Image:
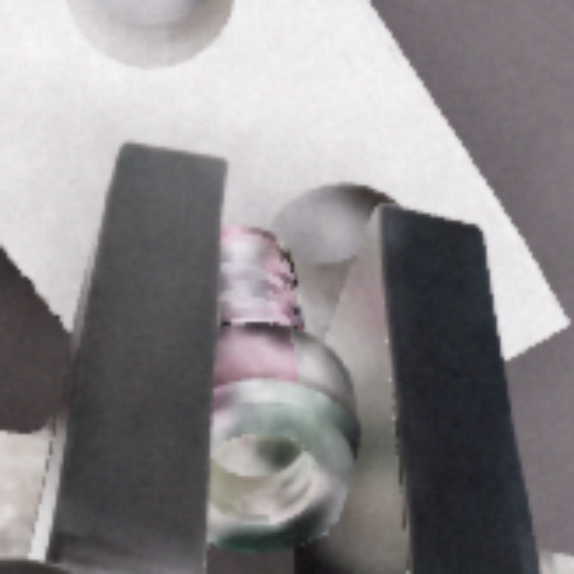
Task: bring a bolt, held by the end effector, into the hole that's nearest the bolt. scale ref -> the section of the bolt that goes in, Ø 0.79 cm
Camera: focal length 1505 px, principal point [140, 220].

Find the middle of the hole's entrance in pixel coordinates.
[339, 256]
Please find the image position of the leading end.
[240, 273]
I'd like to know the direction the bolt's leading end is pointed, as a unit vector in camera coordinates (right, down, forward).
[0.01, -0.48, 0.88]
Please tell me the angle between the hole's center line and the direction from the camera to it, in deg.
26
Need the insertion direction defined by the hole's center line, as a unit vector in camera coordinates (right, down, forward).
[0.00, -0.40, 0.91]
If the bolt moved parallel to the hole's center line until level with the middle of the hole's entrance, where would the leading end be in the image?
[239, 267]
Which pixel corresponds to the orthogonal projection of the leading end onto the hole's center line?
[341, 262]
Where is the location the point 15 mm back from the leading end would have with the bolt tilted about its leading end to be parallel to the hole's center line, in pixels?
[255, 377]
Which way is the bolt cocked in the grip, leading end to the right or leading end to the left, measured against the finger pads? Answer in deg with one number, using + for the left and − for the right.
2
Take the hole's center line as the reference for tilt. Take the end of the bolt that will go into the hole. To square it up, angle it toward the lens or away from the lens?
Away from the lens
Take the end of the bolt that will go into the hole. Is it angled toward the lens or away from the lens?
Toward the lens
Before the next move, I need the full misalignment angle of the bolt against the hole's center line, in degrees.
5
